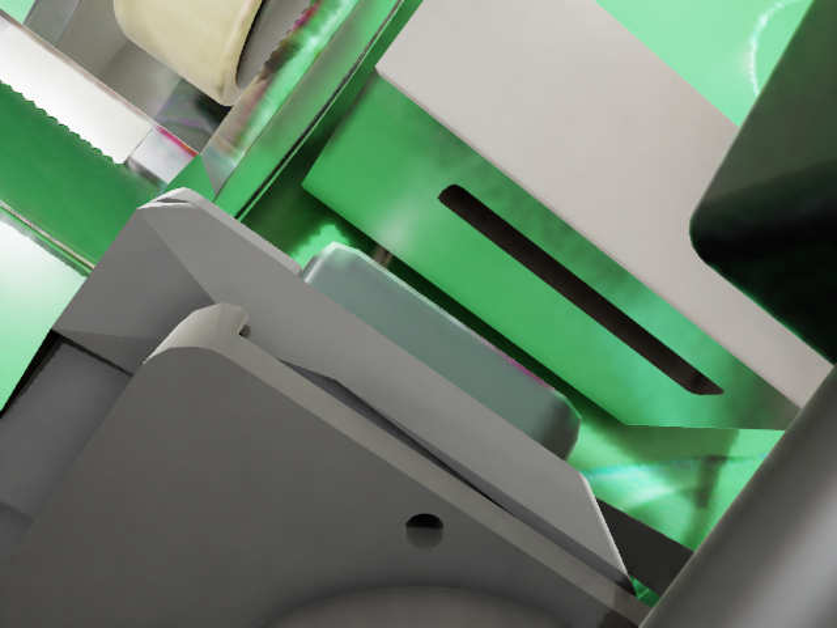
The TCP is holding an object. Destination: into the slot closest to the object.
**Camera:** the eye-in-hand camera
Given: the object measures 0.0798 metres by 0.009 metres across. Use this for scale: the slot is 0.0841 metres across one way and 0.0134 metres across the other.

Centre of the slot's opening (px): (583, 297)
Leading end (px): (462, 327)
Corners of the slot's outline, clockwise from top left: (434, 197), (454, 181), (729, 394), (692, 395)
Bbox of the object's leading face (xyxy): [336, 236, 583, 407]
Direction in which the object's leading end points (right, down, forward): [0.50, -0.81, 0.30]
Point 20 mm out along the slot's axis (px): (543, 366)
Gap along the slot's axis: 18.9 mm
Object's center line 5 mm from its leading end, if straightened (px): (451, 344)
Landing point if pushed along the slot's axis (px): (499, 266)
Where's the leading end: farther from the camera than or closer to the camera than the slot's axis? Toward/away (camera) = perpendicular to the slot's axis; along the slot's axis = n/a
Farther
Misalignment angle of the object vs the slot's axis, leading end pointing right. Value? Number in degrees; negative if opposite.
-1
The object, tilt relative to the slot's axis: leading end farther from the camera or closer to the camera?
Farther
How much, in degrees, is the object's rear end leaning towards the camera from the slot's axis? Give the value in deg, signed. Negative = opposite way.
2
